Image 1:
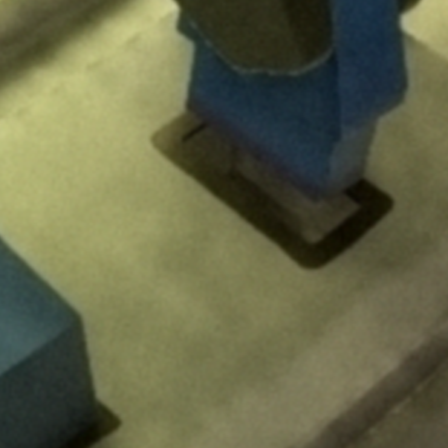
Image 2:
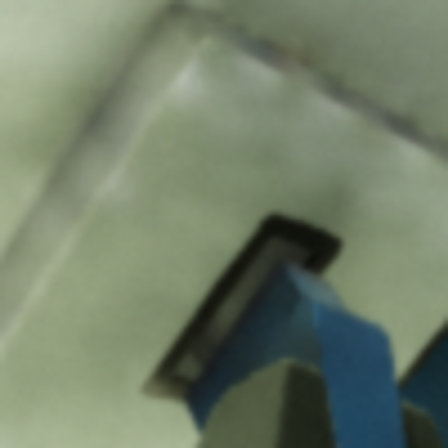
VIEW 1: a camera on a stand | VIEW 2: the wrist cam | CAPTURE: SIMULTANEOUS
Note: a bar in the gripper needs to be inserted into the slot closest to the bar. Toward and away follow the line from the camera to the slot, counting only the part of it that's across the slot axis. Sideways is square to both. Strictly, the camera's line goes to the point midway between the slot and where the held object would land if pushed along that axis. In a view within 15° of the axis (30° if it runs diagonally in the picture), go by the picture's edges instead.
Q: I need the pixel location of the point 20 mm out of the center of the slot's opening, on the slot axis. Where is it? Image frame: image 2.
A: x=339, y=444
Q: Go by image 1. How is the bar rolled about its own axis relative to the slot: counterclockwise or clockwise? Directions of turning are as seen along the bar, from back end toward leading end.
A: Counterclockwise
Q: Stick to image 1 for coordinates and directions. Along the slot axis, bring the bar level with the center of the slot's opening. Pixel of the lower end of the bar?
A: x=272, y=166
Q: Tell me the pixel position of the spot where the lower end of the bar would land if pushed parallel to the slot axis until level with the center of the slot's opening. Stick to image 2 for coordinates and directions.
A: x=238, y=317
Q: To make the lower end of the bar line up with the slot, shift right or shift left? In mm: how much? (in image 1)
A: Left, 0.2 mm
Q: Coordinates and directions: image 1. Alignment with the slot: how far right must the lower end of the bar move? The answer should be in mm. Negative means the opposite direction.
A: -0.2
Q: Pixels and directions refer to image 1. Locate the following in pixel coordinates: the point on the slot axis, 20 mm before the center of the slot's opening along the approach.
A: x=268, y=31
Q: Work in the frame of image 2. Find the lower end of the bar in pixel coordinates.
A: x=254, y=339
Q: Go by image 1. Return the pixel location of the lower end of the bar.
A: x=272, y=142
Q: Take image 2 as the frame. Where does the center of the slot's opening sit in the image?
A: x=243, y=316
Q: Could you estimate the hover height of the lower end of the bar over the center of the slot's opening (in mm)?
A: 3.8 mm
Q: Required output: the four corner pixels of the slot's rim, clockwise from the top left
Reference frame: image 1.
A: x=178, y=139, x=232, y=101, x=365, y=202, x=311, y=246
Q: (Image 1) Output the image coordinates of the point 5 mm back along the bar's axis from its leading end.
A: x=280, y=103
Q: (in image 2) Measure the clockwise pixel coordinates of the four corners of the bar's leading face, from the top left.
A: x=278, y=257, x=329, y=280, x=233, y=415, x=182, y=397
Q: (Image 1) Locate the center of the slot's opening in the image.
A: x=270, y=171
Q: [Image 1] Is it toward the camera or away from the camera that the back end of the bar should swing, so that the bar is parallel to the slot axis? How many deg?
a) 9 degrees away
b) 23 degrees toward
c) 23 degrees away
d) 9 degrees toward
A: d
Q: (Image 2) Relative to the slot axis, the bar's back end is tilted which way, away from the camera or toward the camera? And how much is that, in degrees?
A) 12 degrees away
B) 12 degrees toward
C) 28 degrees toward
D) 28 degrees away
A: B
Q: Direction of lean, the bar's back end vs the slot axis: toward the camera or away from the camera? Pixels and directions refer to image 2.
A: Toward
